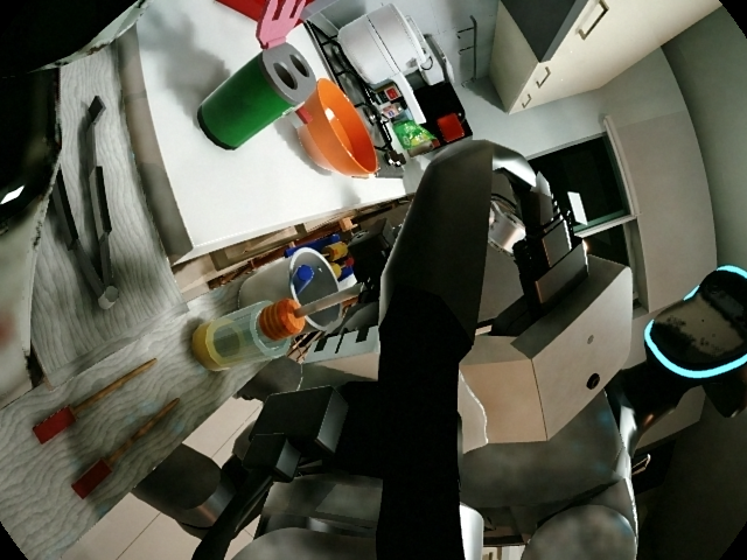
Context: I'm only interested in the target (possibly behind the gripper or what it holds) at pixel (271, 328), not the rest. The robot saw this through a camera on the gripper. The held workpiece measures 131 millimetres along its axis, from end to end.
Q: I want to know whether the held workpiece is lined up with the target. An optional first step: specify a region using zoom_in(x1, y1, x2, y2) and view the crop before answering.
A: zoom_in(190, 210, 410, 430)
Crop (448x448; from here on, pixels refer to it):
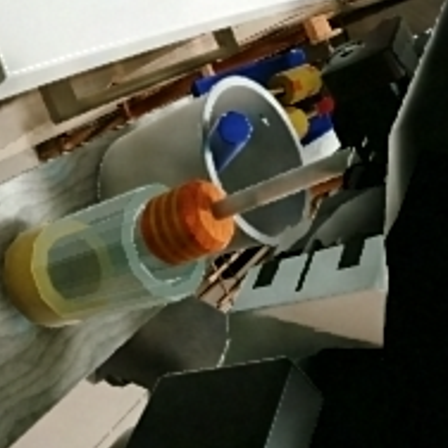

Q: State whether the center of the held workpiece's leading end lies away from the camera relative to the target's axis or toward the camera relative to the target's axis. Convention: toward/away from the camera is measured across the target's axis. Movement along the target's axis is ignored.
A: toward

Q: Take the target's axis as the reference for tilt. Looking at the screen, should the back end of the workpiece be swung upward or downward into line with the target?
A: downward

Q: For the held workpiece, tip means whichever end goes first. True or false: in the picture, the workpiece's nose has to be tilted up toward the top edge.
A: True

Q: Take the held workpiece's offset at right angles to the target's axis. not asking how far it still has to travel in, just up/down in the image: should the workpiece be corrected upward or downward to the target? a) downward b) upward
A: a

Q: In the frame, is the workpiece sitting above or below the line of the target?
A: Above

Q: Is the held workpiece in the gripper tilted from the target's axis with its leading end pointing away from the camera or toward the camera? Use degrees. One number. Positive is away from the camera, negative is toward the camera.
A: -6.6

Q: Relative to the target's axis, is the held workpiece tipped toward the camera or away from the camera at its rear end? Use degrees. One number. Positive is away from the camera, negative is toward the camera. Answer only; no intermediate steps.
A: 6.6

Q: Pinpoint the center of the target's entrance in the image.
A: (166, 241)

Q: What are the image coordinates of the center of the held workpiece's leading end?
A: (160, 233)

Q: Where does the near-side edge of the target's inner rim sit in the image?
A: (135, 251)

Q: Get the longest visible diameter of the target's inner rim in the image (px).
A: 88 px

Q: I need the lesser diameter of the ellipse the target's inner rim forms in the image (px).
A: 59 px

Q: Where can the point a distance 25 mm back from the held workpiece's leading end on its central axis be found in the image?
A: (214, 212)

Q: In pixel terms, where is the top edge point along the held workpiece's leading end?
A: (149, 203)

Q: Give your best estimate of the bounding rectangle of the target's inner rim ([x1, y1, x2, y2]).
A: [133, 198, 196, 285]

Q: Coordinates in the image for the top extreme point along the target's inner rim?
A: (153, 198)

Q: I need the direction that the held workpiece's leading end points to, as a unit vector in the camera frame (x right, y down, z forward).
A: [-0.89, 0.36, 0.28]

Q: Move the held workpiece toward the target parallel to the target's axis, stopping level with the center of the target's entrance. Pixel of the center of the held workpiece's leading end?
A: (138, 240)

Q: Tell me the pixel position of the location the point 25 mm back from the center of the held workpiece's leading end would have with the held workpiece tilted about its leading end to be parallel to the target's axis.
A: (210, 217)
